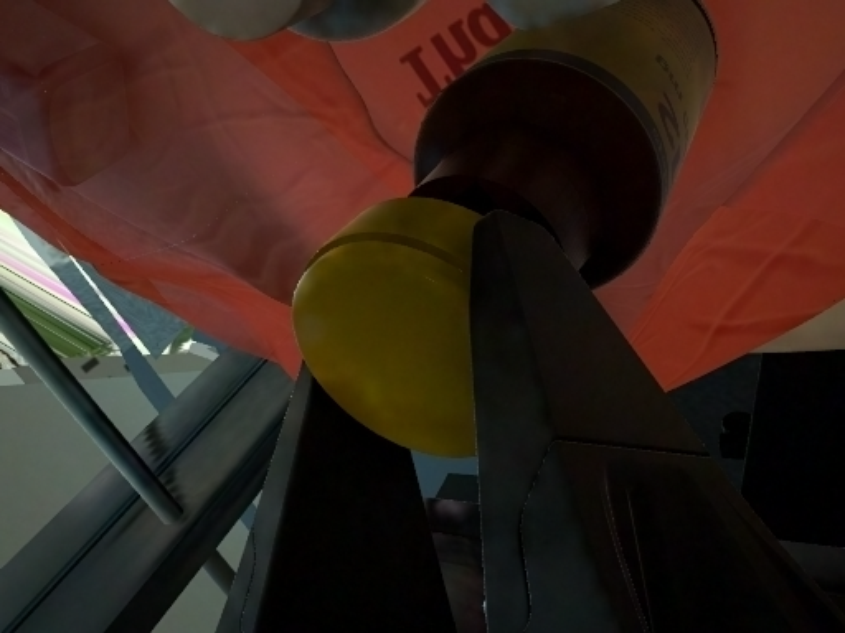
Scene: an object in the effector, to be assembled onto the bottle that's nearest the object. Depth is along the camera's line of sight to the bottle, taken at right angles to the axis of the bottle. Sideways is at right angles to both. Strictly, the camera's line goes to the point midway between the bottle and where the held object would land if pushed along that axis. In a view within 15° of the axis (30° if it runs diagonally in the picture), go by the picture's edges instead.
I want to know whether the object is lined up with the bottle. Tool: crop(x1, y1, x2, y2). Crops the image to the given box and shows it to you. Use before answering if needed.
crop(240, 60, 660, 480)
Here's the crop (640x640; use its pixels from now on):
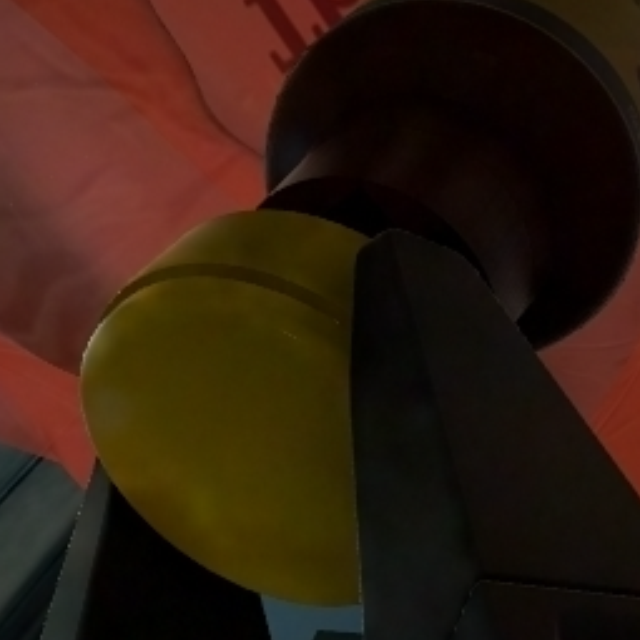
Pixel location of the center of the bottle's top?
(359, 308)
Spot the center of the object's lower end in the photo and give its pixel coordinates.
(309, 378)
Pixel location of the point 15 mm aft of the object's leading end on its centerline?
(243, 471)
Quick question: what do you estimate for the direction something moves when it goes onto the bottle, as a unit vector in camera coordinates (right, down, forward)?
[0.44, -0.59, 0.68]
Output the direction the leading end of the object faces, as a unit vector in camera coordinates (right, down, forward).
[0.44, -0.60, 0.67]
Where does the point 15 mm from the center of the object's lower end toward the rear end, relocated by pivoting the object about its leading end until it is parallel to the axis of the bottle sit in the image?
(242, 469)
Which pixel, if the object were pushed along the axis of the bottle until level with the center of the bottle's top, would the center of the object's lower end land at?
(346, 328)
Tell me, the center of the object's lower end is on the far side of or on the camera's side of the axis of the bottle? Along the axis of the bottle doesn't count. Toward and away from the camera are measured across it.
Far side
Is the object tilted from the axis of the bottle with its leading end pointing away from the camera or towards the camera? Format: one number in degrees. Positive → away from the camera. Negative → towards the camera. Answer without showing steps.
-1
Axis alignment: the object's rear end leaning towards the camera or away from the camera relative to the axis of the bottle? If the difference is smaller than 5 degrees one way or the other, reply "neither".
neither
